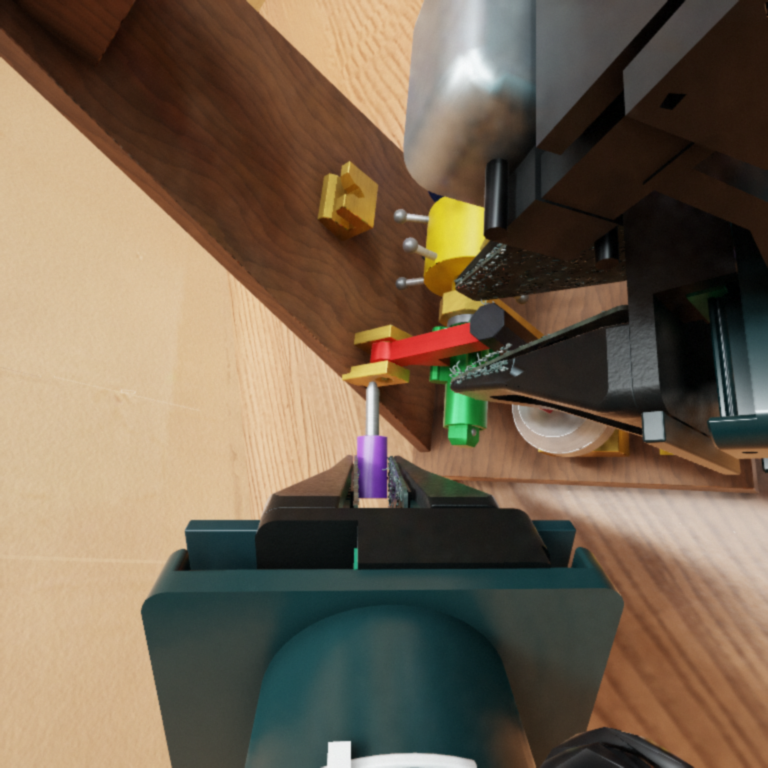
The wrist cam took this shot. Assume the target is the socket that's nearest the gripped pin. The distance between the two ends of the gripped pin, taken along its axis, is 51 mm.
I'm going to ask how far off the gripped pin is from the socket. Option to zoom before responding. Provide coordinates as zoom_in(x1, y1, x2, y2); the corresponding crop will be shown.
zoom_in(330, 360, 430, 460)
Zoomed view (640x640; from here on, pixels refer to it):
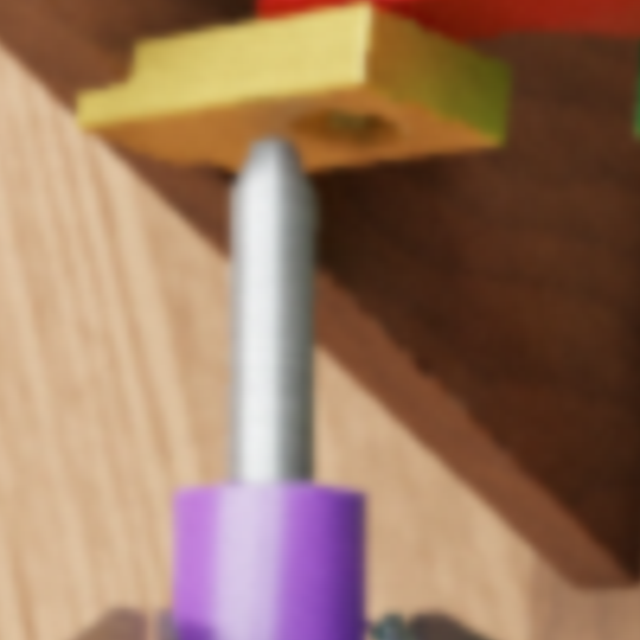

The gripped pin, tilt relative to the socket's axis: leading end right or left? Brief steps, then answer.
Leading end at [274, 140]
30 mm back along its center line: [269, 568]
If it were straight, that would be at [231, 565]
The difference has a component of 38.1 px right
At about 14.72 px/mm, that's 38.1 / 14.72 = 2.6 mm
Its tail end leans asin(2.6 / 30) = 5° that way, so its leading end points left
So: left

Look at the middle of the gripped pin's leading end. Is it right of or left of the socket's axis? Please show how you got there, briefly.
Leading end at [274, 140], socket at [349, 127]
Gap along the axis ≈ 1.4 mm
Pushed straight in, it lands at [276, 121]
Its miss has a component of 73.3 px left
Scale that way ≈ 14.17 px/mm
Offset = 73.3 / 14.17 = 5.2 mm
So: left

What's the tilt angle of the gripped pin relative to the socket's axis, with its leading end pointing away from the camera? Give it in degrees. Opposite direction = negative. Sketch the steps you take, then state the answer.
If it were straight, the gripped pin would be seen about 75° from end-on
It's seen about 76° from end-on
Its tail end leans 76 - 75 = 1° away from the camera, so its leading end points toward the camera
So: -1

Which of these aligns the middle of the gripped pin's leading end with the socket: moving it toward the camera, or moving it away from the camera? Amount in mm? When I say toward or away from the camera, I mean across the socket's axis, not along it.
toward, 0.3 mm
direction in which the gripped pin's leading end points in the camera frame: [0.00, -0.97, 0.24]
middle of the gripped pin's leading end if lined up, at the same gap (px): [347, 146]
